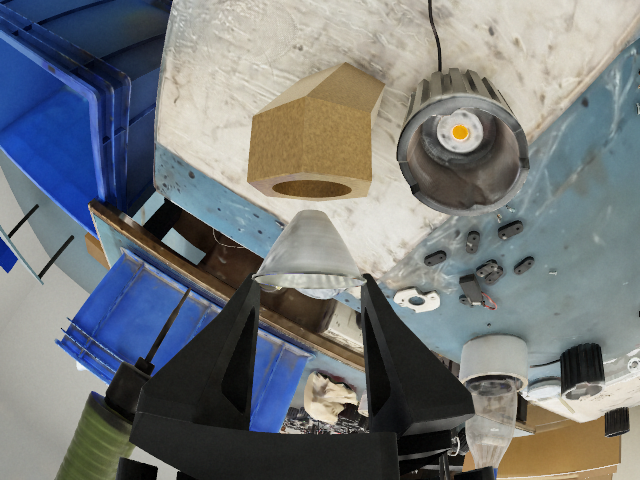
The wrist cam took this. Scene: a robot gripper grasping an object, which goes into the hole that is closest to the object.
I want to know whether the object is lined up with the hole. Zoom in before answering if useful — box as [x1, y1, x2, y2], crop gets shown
[210, 170, 380, 340]
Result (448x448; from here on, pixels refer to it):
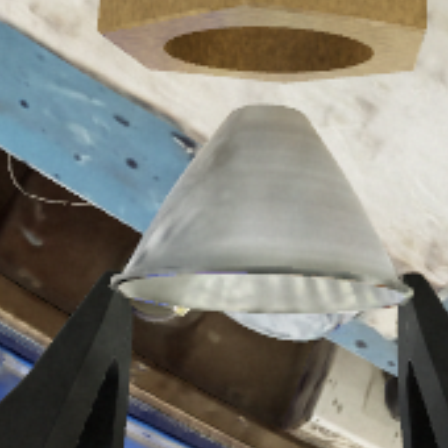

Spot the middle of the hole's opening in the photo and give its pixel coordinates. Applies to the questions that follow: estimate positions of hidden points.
[268, 52]

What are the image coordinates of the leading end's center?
[267, 118]

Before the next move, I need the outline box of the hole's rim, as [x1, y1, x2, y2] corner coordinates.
[164, 26, 373, 73]

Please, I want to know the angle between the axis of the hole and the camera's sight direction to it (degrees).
77.4 deg

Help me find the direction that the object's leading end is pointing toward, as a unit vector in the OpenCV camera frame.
[0.03, -0.96, 0.27]

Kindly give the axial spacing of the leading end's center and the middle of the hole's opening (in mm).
12.0 mm

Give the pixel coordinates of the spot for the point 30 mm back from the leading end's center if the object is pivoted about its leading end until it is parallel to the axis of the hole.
[263, 292]

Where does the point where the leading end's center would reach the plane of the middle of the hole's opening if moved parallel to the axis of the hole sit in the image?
[270, 50]

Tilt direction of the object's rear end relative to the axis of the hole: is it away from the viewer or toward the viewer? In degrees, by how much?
toward, 12.5 deg

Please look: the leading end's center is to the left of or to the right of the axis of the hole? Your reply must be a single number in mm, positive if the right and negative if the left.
0.2

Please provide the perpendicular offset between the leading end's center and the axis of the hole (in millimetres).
1.6 mm
